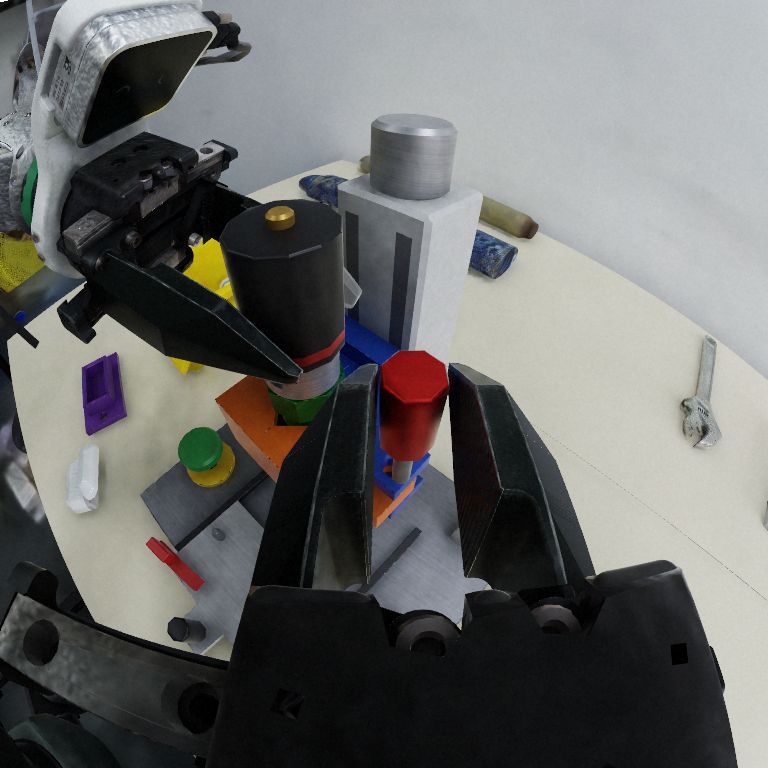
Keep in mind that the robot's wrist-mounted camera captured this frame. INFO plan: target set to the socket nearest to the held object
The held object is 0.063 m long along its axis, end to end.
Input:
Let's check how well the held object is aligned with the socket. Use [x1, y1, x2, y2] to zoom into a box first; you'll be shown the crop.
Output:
[350, 410, 480, 540]
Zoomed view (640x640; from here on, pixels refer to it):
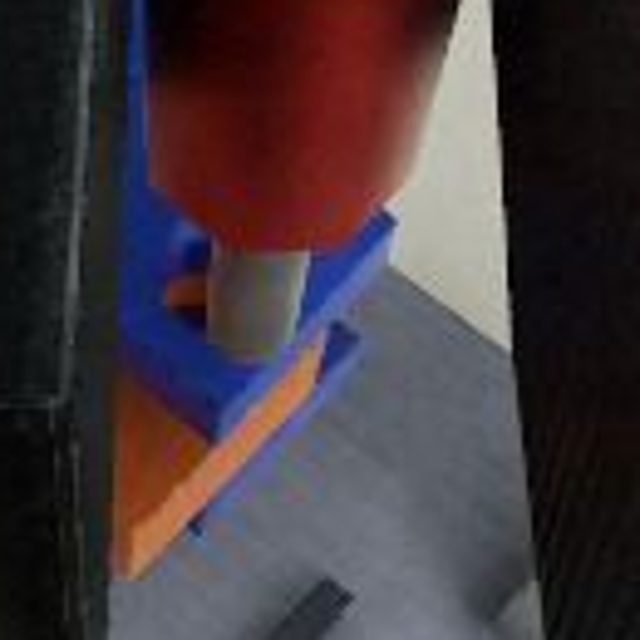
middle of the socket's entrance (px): (210, 277)
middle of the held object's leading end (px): (246, 349)
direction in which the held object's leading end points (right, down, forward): [-0.01, 0.59, 0.81]
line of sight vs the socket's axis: 26°
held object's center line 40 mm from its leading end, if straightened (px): (301, 54)
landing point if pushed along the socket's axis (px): (241, 373)
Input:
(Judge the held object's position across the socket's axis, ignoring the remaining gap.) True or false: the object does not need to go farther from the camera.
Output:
False
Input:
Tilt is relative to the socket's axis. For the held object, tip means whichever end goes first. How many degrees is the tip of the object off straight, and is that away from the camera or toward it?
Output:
3°, away from the camera
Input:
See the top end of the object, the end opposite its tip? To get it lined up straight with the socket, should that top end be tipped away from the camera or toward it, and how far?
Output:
Away from the camera, 3 degrees.
